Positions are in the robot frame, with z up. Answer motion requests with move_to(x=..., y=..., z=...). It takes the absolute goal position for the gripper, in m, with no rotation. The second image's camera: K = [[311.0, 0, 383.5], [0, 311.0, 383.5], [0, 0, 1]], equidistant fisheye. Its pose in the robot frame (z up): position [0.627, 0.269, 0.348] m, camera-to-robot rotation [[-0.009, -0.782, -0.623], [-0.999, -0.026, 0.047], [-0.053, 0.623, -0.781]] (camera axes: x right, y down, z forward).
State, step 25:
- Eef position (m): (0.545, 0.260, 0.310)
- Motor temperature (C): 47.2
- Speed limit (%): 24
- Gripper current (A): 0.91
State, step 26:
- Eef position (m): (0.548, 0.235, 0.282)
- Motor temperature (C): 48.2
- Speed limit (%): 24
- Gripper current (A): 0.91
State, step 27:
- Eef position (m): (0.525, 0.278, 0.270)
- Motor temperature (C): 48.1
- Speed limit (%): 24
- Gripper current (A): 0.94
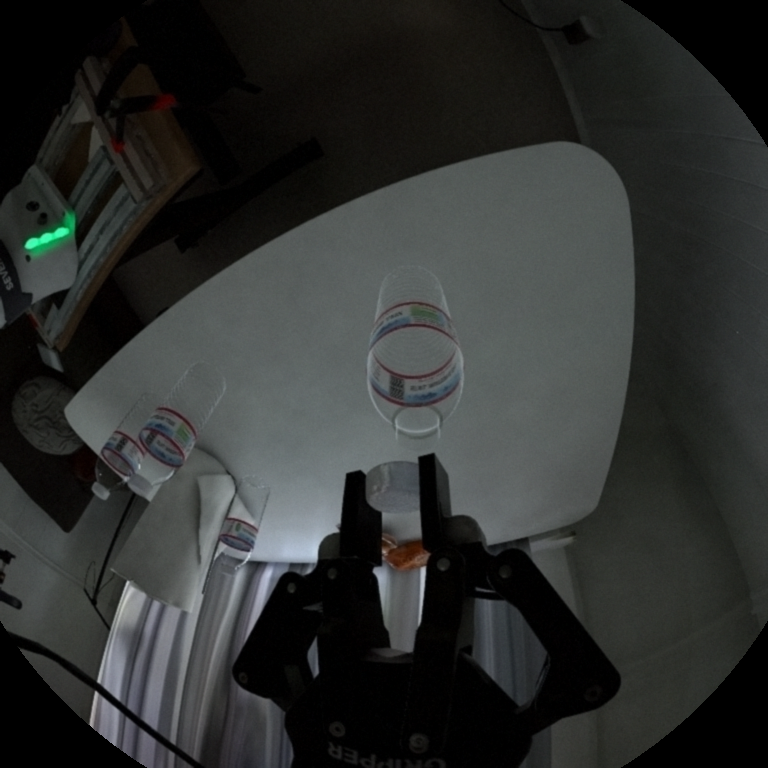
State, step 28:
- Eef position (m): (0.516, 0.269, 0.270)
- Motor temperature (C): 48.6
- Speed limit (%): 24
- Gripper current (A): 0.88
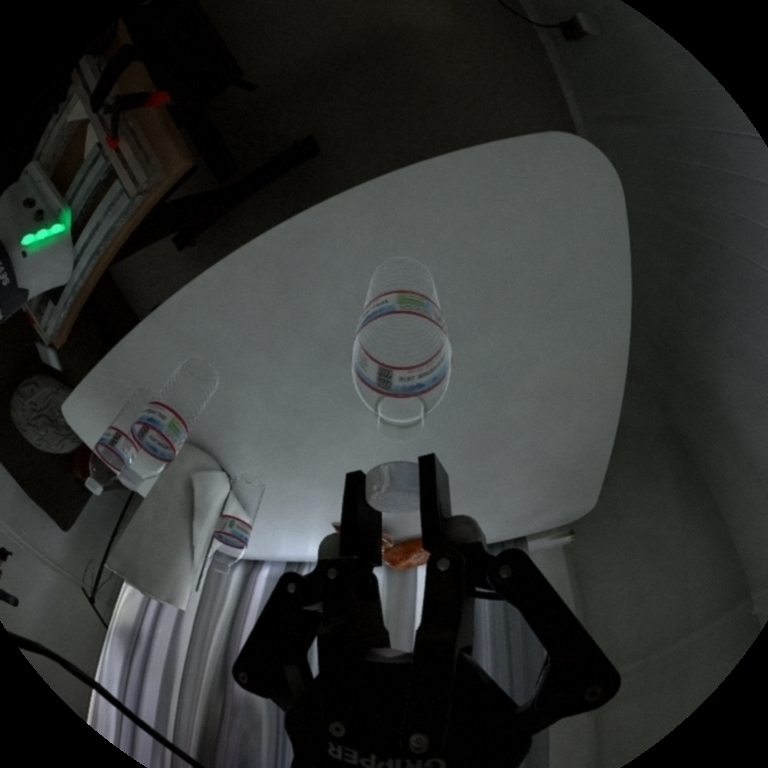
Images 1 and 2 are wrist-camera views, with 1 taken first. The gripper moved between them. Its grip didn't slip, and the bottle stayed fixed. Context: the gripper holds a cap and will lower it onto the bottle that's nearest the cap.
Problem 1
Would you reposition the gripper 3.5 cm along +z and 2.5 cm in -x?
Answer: move_to(x=0.491, y=0.269, z=0.305)
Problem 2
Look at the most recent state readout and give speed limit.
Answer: 24%
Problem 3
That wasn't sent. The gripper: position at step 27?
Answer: (0.525, 0.278, 0.270)
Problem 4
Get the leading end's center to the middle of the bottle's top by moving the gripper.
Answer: move_to(x=0.518, y=0.269, z=0.240)
